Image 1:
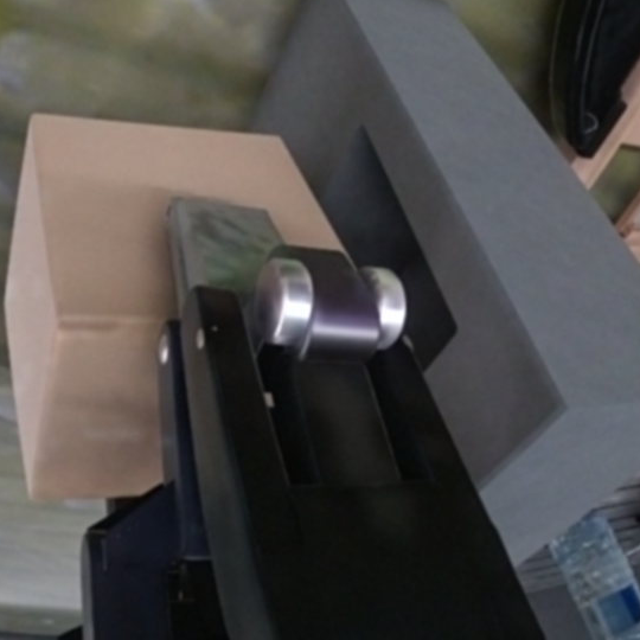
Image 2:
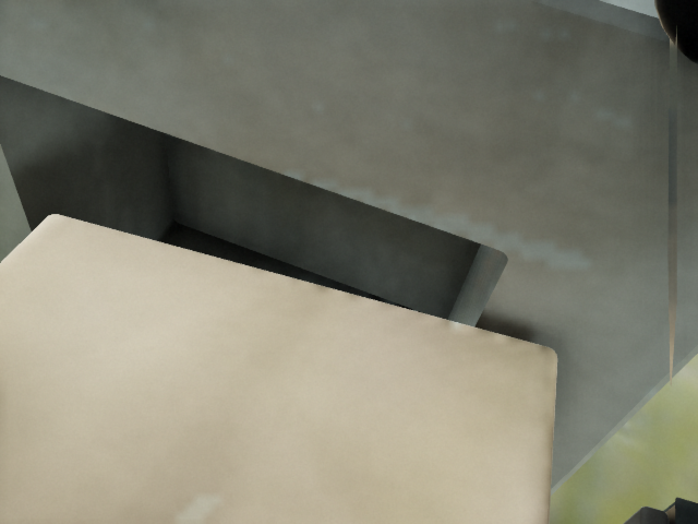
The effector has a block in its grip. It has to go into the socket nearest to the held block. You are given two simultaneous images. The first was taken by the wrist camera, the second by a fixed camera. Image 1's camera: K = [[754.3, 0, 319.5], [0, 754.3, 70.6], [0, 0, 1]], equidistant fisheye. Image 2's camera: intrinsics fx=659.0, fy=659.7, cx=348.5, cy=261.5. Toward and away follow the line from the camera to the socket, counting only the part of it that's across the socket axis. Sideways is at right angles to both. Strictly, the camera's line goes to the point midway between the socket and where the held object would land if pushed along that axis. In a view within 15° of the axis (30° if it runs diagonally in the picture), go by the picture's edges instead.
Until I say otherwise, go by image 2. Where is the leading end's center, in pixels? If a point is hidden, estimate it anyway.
(283, 422)
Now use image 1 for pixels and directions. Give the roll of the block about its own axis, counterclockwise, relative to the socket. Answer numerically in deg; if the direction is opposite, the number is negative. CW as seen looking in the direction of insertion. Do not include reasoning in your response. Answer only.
4
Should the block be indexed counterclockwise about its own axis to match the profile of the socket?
No
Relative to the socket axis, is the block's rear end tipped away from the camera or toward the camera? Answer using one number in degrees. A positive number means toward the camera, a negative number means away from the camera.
2
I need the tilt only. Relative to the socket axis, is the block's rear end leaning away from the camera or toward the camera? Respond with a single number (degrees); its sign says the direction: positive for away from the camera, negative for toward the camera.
-2
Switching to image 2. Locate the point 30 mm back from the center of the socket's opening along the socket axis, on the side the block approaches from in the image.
(111, 518)
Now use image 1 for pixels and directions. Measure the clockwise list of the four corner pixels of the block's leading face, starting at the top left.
(280, 134), (384, 312), (286, 481), (216, 306)
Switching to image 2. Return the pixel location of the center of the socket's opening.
(229, 318)
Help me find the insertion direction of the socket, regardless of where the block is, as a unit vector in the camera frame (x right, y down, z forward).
[0.33, -0.70, 0.63]
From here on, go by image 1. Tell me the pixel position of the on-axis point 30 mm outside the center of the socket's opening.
(213, 298)
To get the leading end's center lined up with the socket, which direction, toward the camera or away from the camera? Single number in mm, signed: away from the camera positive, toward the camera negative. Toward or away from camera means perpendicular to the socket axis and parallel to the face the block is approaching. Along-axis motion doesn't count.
-15.2
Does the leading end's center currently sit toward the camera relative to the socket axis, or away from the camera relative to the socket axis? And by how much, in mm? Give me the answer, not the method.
Away, 15.2 mm
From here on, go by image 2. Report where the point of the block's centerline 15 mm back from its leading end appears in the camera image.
(243, 517)
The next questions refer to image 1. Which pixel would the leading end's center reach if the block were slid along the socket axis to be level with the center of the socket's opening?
(309, 312)
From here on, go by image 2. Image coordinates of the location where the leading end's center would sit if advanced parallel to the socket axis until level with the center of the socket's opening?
(302, 381)
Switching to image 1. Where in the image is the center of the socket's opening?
(340, 311)
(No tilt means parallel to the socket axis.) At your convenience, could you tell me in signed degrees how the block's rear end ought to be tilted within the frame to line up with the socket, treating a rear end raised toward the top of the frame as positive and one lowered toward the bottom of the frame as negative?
+7°
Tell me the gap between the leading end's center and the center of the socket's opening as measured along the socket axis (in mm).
7.2 mm
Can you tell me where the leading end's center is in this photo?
(282, 309)
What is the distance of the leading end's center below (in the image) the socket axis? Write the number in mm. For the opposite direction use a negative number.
0.9
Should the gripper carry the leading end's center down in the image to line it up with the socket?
No
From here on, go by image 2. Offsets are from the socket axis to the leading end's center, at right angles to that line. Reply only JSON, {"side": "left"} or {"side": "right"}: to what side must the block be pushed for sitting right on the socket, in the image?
{"side": "left"}
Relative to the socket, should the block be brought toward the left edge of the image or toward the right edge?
It should be brought toward the left edge.
